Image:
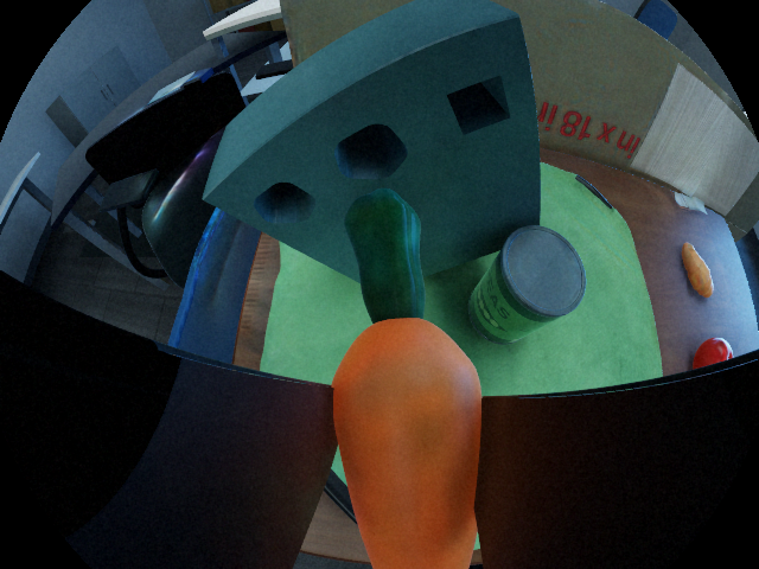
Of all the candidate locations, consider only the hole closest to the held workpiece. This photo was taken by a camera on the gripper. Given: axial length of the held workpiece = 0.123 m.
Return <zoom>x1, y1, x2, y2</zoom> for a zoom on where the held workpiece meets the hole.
<zoom>190, 50, 630, 490</zoom>
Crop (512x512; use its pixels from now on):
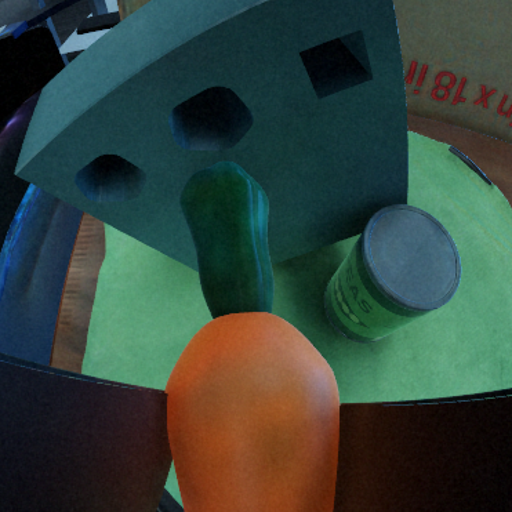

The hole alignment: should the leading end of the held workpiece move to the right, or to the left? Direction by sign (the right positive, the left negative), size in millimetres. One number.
1

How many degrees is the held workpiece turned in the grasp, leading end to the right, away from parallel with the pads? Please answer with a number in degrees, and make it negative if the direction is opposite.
-13

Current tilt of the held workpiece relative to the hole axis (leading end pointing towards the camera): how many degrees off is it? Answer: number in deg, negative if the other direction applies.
4

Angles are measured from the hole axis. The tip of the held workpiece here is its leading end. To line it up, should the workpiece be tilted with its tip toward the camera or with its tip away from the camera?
Tilt it 4° with its tip away from the camera.

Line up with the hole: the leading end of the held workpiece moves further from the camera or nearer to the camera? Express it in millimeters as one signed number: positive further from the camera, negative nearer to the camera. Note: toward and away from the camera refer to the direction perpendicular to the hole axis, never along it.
0

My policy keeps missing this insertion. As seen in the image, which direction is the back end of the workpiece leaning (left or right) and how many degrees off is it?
Left, 2 degrees
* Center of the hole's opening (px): (211, 122)
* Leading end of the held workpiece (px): (218, 175)
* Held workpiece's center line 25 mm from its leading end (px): (236, 290)
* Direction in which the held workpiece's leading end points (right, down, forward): [-0.13, -0.94, 0.32]
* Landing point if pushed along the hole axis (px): (208, 123)
